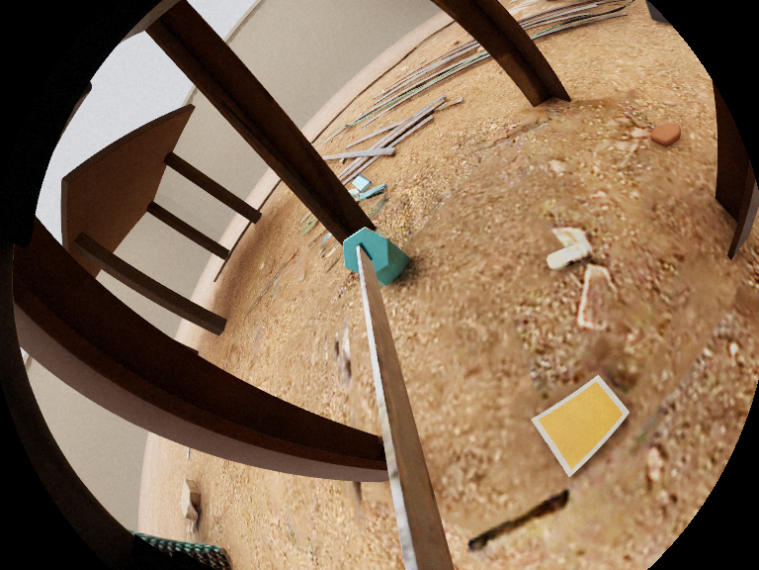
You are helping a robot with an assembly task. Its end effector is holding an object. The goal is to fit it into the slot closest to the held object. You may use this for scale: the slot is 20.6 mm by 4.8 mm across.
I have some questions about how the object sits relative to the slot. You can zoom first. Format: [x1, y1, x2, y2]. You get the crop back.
[320, 210, 420, 310]
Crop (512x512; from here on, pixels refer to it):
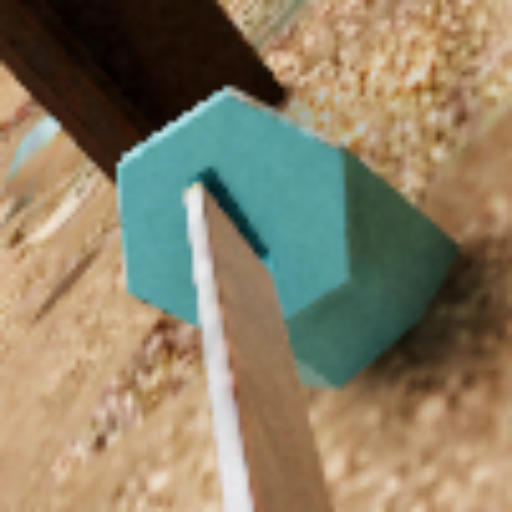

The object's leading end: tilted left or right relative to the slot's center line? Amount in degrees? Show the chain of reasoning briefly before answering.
Leading end at x=228, y=235
50 mm back along its center line: x=259, y=383
If it were straight, that would be at x=217, y=309
The difference has a component of 40.2 px right
At about 8.83 px/mm, that's 40.2 / 8.83 = 4.6 mm
Its rear end leans asin(4.6 / 50) = 5° that way, so its leading end points left
Answer: 5 deg left

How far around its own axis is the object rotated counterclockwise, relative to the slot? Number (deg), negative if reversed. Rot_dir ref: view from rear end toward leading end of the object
2

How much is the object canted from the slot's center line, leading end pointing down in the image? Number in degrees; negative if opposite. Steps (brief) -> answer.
Leading end at x=228, y=235
50 mm back along its center line: x=259, y=383
If it were straight, that would be at x=217, y=309
The difference has a component of 76.2 px down in the image
At about 8.56 px/mm, that's 76.2 / 8.56 = 8.9 mm
Its rear end leans asin(8.9 / 50) = 10° that way, so its leading end points up in the image
Answer: -10

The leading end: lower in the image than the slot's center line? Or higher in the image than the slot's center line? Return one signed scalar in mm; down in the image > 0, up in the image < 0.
-2.9

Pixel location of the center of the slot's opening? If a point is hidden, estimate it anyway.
x=233, y=223

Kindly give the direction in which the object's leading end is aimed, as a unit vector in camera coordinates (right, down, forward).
[-0.12, -0.44, 0.89]

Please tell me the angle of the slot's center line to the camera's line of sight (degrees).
9

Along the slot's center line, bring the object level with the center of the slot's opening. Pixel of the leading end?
x=233, y=206
